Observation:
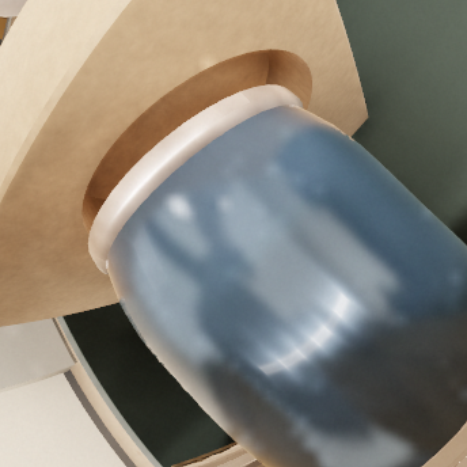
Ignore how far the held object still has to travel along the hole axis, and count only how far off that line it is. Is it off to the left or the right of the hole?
left
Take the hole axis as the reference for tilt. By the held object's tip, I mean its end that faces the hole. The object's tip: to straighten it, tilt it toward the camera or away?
Away, by 3°.
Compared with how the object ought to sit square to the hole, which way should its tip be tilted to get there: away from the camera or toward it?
Away from the camera
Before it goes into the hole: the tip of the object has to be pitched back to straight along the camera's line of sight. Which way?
Away from the lens
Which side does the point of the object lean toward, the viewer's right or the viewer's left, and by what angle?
The viewer's left, 4°
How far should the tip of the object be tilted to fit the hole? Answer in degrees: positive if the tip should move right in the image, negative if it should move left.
+4°
